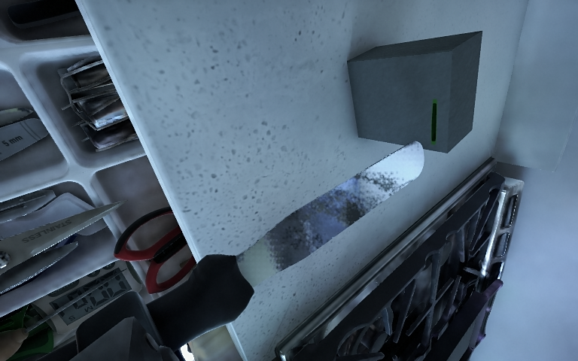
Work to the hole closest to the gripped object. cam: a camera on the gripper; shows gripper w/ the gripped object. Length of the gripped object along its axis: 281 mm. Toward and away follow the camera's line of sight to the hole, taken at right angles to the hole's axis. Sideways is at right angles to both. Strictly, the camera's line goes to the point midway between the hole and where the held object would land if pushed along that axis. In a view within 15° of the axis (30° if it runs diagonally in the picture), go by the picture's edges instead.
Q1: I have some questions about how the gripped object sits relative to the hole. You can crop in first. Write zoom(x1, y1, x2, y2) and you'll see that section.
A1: zoom(340, 50, 550, 260)
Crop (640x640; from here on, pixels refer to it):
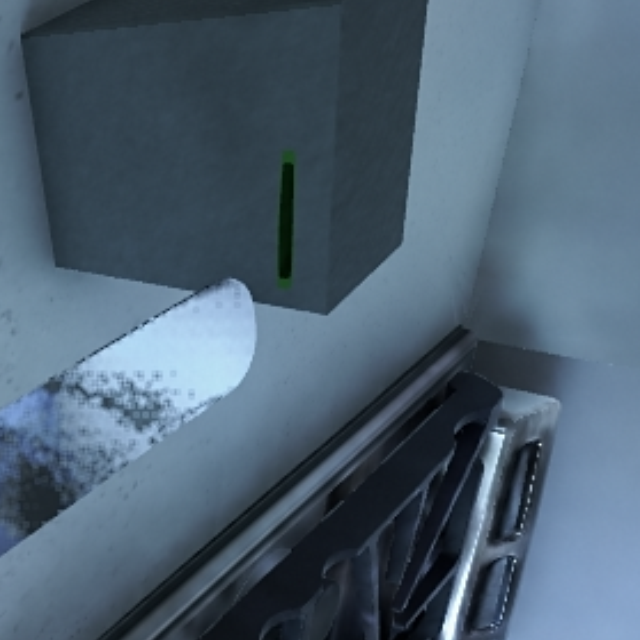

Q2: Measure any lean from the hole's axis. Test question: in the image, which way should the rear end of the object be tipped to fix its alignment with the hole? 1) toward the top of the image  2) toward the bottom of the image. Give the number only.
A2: 2

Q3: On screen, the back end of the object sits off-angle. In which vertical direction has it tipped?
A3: Up

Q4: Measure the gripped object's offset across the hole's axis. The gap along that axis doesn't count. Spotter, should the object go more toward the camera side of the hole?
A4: Yes

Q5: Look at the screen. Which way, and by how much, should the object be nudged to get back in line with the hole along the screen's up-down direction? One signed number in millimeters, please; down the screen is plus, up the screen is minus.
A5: -12.1 mm

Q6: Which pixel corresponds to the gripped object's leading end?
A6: [253, 318]

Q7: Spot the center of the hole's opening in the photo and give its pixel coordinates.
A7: [285, 223]

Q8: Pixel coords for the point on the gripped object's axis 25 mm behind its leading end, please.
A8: [186, 362]

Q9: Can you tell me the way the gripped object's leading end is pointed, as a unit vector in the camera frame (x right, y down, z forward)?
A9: [0.81, -0.43, 0.39]

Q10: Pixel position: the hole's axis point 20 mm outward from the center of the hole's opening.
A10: [241, 259]

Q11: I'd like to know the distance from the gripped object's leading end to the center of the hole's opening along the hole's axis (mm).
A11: 21.8

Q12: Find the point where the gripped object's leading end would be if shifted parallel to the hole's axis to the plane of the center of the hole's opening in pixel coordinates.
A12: [300, 277]

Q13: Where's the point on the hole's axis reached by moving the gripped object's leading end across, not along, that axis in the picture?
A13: [236, 263]

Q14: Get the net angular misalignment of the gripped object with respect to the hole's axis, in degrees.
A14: 6
